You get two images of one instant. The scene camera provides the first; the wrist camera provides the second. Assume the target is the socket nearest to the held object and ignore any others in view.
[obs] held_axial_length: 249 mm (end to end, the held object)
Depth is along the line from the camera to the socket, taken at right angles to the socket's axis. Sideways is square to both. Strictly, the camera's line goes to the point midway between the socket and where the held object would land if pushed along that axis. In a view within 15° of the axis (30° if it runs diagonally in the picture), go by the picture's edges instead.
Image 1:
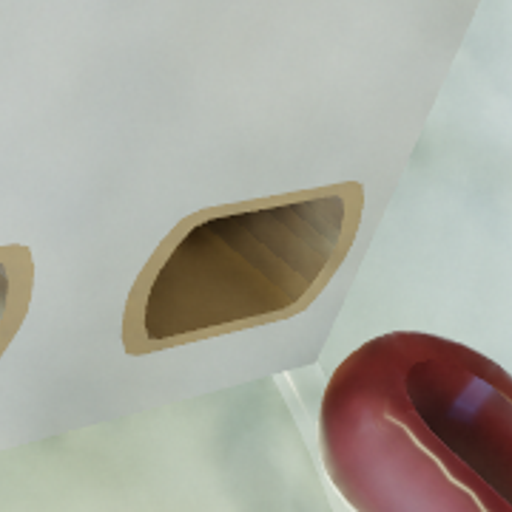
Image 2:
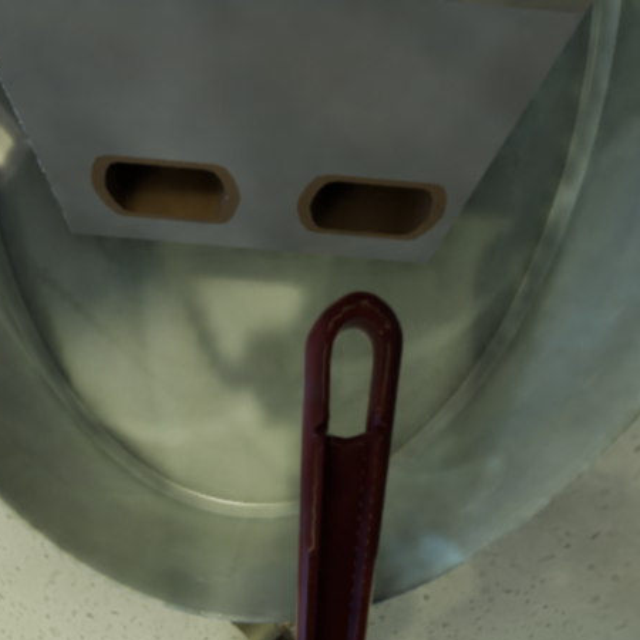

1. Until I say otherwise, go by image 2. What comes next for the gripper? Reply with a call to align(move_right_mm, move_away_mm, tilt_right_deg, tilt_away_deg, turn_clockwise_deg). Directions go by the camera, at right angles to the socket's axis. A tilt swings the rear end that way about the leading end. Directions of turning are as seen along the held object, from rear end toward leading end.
align(0.4, 0.0, -4, -9, 0)

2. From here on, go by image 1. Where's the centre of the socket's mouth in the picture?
(247,266)

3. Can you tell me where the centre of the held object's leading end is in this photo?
(350,358)

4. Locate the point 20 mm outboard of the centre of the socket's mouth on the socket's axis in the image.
(422,414)

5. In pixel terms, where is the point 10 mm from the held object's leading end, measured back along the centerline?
(440,447)

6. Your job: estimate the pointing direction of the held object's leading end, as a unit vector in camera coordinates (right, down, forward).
[-0.68, -0.60, 0.42]

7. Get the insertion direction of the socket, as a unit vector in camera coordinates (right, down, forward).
[-0.68, -0.49, 0.54]

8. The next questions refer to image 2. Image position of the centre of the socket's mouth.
(370,210)

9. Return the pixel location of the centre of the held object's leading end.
(357,292)

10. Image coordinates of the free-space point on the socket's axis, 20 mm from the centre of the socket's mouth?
(353,339)

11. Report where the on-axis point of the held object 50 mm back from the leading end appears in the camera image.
(336,559)

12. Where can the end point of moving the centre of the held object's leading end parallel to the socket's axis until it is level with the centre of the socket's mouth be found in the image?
(367,210)

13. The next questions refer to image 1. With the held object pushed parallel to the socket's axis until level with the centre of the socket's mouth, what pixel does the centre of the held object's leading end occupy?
(244,267)
